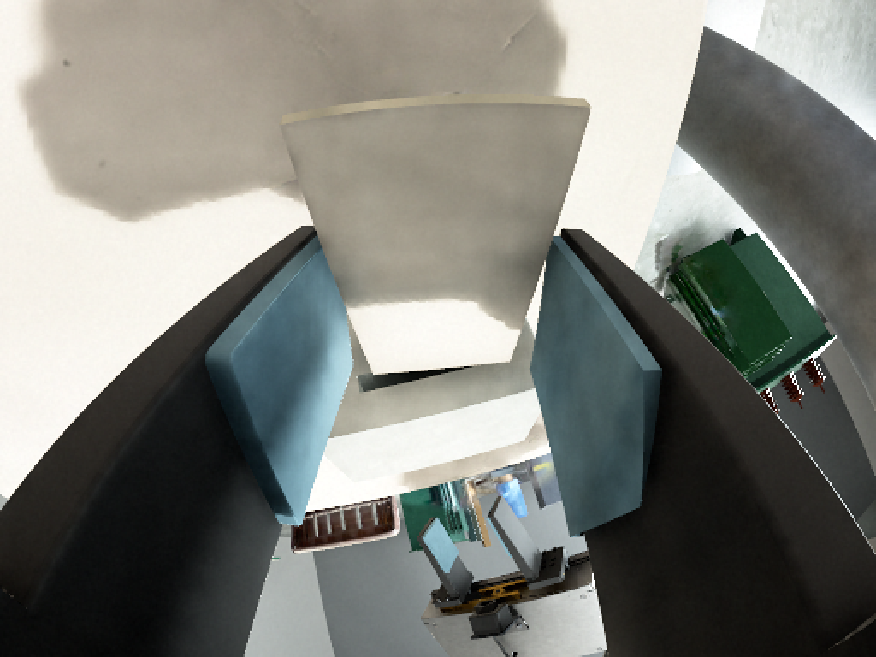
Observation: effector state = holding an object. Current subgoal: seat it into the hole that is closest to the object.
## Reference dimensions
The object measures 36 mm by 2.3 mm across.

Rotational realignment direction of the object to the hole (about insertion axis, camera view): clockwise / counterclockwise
counterclockwise
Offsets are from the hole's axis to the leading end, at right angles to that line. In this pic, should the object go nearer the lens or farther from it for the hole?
Farther
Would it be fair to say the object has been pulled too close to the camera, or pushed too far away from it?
pulled
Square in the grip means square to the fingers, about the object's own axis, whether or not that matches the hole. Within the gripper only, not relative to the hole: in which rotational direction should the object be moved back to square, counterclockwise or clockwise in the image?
Clockwise
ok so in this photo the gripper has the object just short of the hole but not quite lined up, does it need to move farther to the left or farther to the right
farther to the left
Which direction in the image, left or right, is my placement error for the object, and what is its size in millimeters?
Right, 3.7 mm
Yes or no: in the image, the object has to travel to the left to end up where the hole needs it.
Yes
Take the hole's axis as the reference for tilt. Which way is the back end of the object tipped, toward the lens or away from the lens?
Toward the lens
